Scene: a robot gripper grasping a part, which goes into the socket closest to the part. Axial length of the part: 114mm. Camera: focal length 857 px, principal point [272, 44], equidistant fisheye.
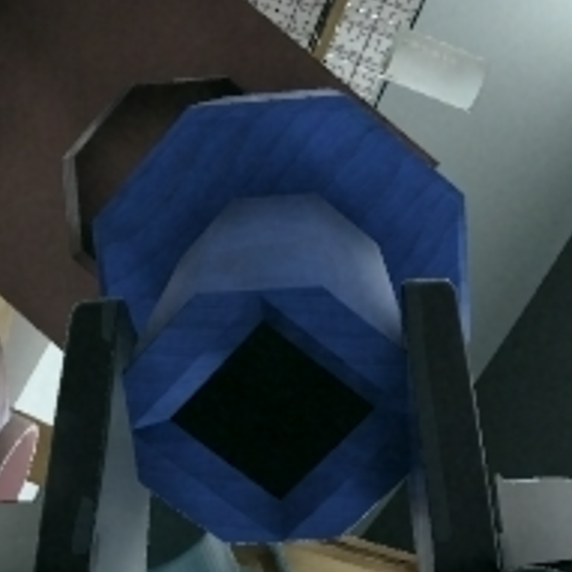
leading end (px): [288, 212]
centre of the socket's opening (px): [184, 201]
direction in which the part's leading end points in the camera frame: [0.04, -0.03, 1.00]
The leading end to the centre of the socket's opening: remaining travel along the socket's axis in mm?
Can't tell exactly when looking along the axis: probably 2 to 25 mm. A side view would help.
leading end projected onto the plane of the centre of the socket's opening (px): [288, 208]
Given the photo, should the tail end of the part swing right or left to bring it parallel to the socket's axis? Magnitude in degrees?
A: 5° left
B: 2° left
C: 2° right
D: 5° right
C
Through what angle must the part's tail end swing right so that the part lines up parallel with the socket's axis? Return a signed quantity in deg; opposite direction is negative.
2
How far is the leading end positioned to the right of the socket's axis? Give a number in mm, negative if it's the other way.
26.5
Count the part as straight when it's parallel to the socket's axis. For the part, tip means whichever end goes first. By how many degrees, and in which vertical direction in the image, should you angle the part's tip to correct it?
6° down
